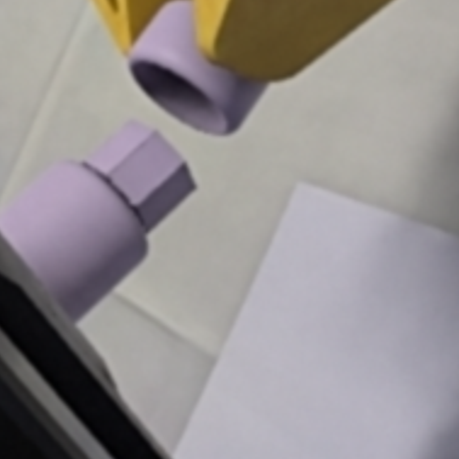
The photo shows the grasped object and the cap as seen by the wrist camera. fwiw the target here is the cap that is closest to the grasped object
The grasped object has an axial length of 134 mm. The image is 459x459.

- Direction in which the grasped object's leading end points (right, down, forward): [0.72, -0.67, 0.18]
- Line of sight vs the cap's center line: 71°
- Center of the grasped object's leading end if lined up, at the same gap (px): (152, 134)
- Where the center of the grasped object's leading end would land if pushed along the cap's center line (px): (184, 123)

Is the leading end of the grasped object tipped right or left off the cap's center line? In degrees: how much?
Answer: Right, 12°
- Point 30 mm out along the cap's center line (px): (70, 249)
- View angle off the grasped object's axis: 70°
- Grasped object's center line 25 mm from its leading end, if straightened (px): (74, 279)

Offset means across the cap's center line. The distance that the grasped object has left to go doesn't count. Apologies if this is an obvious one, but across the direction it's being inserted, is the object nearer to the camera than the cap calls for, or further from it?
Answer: further
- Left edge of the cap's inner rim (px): (131, 64)
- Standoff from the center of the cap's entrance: 7.5 mm

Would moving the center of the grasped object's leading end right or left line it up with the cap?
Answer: Left

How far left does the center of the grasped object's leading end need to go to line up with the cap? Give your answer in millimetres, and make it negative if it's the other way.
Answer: 3.2
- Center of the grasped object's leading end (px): (160, 157)
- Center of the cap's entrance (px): (178, 98)

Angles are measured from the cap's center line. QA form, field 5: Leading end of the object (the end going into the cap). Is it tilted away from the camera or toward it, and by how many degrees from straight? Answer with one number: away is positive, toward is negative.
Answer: 5°
